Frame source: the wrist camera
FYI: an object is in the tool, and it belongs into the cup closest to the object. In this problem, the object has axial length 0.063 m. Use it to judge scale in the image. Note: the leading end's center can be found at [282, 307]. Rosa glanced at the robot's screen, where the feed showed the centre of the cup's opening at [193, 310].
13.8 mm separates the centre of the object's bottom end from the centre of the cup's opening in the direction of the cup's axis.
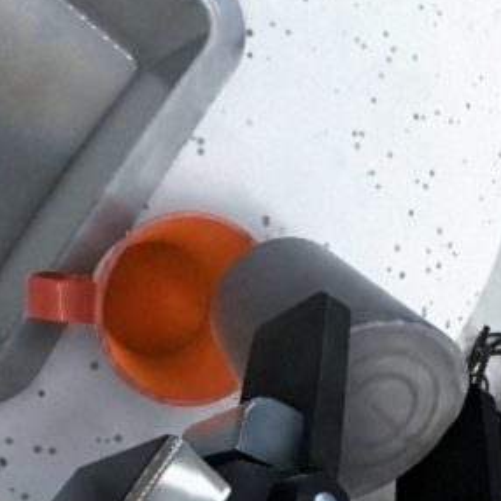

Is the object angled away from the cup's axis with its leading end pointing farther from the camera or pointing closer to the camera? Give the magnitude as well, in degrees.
farther, 6°
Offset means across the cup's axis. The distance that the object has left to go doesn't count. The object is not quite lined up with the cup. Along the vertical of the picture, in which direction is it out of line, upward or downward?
Upward
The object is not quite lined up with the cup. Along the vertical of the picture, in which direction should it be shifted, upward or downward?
Downward
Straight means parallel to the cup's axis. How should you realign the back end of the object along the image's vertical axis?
Tilt it up
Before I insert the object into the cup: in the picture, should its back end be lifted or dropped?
Lifted
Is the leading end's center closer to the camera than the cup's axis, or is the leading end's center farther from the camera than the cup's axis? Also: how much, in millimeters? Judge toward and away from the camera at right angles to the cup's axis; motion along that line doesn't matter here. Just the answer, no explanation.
farther, 20.7 mm
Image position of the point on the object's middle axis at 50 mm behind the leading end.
[356, 391]
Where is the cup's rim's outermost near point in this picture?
[105, 288]
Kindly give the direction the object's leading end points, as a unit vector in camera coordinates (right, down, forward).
[-0.38, -0.11, 0.92]
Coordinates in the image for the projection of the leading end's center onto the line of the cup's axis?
[212, 316]
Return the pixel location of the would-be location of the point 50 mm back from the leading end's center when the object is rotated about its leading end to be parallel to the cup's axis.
[396, 326]
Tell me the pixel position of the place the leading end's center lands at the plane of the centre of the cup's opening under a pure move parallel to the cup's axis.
[260, 303]
